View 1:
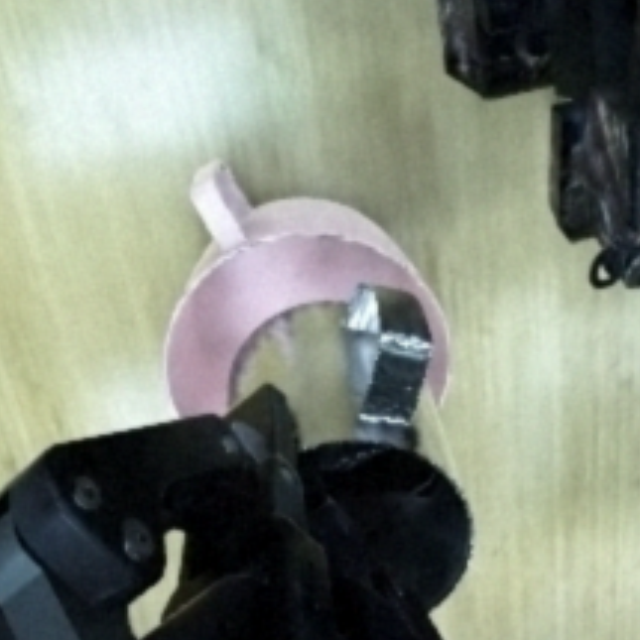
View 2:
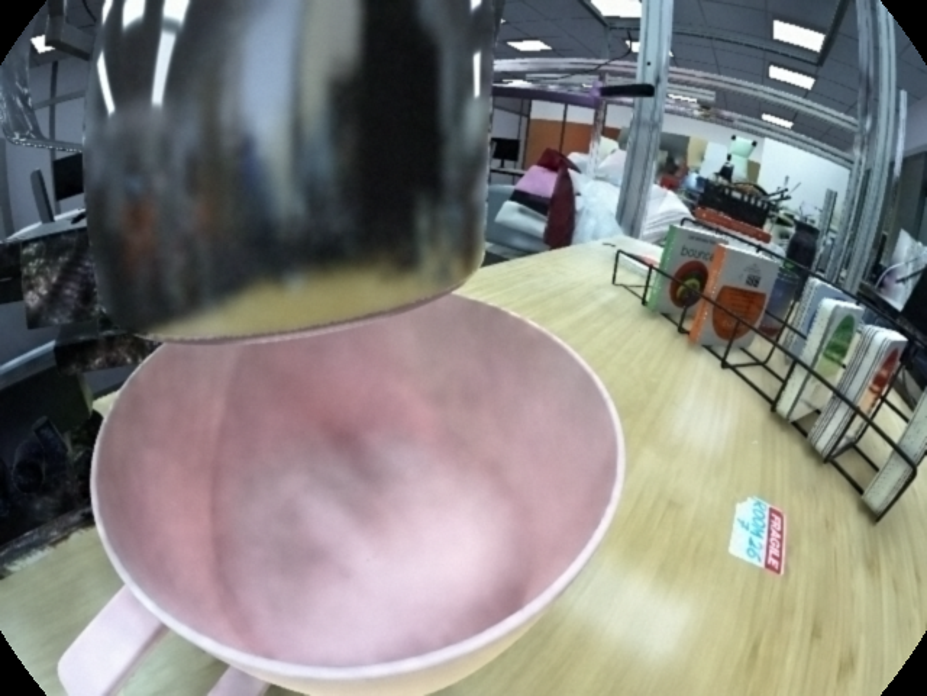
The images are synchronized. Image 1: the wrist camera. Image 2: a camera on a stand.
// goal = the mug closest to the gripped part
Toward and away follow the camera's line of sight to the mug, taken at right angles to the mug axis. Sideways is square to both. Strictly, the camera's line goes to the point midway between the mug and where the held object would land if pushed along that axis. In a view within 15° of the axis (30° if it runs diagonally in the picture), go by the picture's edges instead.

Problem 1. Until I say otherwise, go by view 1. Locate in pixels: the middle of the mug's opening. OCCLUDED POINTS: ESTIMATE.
(307, 370)
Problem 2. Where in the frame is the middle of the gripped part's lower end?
(325, 388)
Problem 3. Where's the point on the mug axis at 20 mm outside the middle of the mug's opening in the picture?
(309, 394)
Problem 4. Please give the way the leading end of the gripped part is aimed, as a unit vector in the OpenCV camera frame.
[-0.01, -0.34, 0.94]
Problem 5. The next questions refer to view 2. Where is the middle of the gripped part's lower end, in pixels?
(290, 254)
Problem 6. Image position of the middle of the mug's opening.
(344, 380)
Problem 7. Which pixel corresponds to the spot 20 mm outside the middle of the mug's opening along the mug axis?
(338, 298)
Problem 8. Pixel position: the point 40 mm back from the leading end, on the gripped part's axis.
(291, 51)
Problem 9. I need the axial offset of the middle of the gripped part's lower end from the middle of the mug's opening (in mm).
29 mm
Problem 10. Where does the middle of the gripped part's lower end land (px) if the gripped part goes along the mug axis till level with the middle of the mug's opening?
(305, 377)
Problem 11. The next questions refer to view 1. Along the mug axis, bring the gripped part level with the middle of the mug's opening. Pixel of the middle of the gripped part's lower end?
(320, 354)
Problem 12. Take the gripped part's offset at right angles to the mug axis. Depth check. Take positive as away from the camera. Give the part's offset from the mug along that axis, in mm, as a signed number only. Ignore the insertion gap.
-7
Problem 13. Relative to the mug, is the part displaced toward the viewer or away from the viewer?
Toward the viewer
